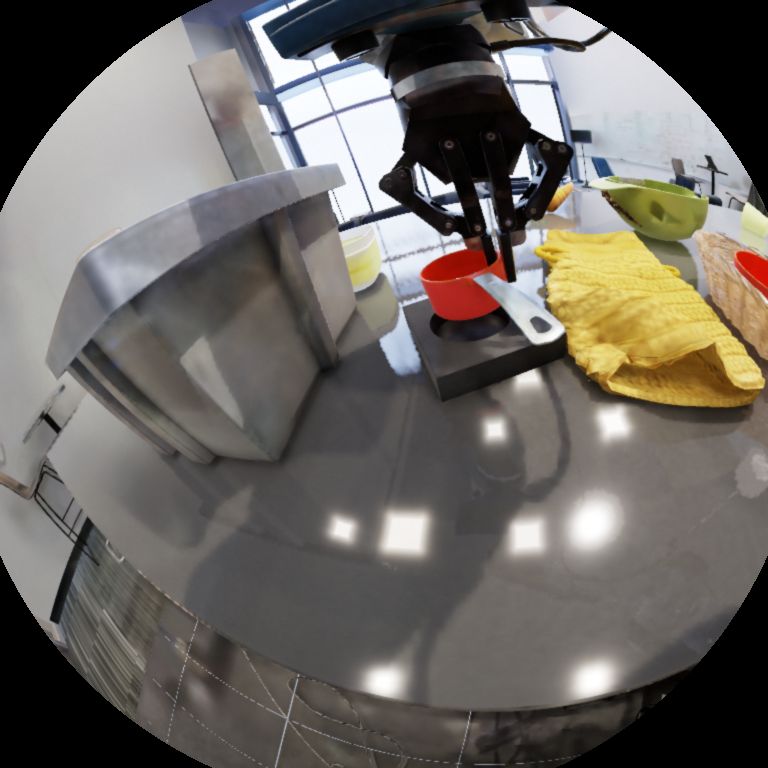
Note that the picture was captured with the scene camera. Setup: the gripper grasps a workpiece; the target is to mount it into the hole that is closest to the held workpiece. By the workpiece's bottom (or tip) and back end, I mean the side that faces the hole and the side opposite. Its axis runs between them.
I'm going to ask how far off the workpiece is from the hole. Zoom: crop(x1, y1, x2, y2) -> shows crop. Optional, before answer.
crop(390, 230, 550, 390)
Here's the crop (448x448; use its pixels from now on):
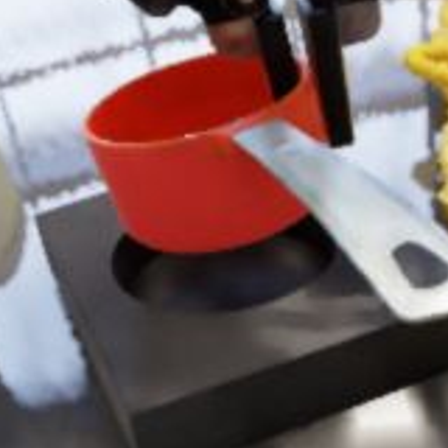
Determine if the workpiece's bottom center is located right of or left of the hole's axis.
Right
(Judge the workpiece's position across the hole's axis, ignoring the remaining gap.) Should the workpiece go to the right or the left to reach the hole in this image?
The left
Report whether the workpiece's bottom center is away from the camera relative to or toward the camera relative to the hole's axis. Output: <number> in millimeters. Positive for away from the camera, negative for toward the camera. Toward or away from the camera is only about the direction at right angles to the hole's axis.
+7.1
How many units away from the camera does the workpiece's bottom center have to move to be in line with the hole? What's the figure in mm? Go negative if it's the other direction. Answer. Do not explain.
-7.1
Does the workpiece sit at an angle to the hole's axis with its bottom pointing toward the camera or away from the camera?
Toward
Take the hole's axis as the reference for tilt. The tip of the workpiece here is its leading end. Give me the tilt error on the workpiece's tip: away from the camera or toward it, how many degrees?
Toward the camera, 2°
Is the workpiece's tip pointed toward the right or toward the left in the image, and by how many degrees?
Toward the right, 6°
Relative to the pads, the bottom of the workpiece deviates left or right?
Right
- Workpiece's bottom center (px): (226, 198)
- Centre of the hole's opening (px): (222, 243)
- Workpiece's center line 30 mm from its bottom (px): (196, 100)
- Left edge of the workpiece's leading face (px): (125, 223)
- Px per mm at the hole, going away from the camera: 1.9
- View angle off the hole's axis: 59°
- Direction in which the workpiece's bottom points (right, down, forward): [0.39, 0.72, 0.58]
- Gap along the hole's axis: 10.0 mm
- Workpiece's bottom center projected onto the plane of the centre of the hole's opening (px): (231, 229)
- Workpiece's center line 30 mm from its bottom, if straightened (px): (207, 98)
